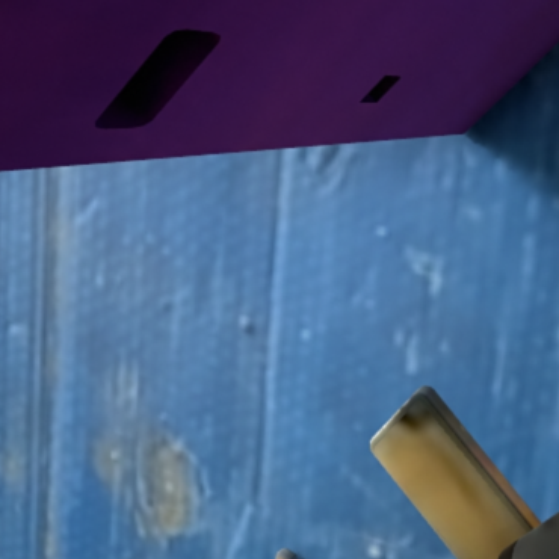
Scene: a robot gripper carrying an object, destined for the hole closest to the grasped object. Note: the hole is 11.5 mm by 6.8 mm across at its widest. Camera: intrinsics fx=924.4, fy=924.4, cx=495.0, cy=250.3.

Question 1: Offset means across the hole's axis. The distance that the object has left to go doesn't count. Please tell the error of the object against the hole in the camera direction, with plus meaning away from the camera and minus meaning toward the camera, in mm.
+2.1 mm

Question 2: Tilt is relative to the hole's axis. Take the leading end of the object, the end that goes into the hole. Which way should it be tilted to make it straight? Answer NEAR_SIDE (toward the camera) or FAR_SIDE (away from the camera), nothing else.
FAR_SIDE

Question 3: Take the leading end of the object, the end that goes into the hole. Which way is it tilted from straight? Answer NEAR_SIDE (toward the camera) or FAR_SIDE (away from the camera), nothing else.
NEAR_SIDE

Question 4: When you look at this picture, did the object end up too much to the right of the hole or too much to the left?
left
